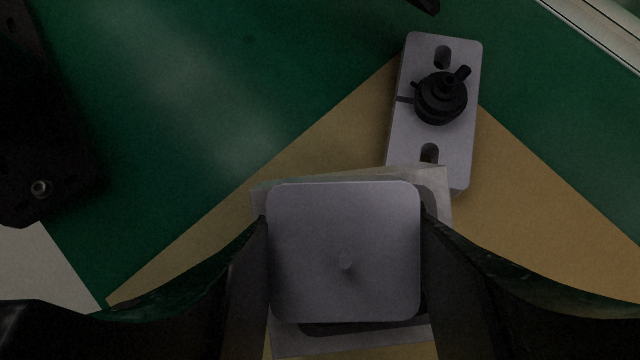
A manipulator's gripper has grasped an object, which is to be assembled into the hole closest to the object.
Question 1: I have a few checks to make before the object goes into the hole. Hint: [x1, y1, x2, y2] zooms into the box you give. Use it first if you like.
[190, 20, 530, 360]
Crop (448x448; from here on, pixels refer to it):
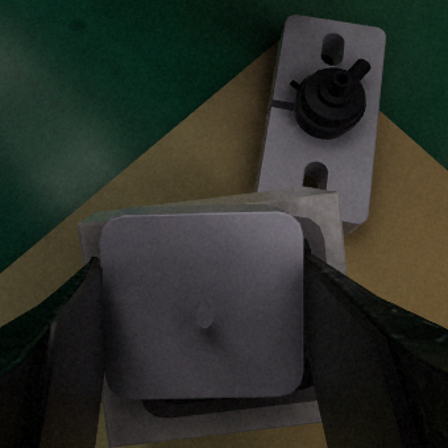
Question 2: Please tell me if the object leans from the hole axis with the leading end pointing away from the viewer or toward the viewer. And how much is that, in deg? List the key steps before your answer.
If it were straight, the object would be seen about 15° from end-on
It's seen about 15° from end-on
Its back end leans 15 - 15 = 0°
Final answer: 0°
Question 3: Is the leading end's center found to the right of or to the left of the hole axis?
left
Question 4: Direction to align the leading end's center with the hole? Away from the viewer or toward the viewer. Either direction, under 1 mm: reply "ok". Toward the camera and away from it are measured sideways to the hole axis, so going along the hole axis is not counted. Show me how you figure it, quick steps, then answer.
Leading end at [199, 287], hole at [230, 319]
Gap along the axis ≈ 4.7 mm
Pushed straight in, it lands at [198, 284]
Its miss has a component of 43.1 px toward the viewer
Scale that way ≈ 3.02 px/mm
Offset = 43.1 / 3.02 = 14.3 mm
Final answer: away
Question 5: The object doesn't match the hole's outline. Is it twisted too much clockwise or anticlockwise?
clockwise
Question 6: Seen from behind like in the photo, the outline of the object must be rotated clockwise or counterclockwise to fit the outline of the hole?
counterclockwise
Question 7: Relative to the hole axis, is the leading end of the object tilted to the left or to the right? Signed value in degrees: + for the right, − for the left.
1
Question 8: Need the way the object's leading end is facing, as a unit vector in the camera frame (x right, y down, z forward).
[0.02, -0.10, 0.99]
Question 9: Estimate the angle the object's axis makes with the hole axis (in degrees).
1°
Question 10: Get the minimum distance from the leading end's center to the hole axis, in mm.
15.6 mm
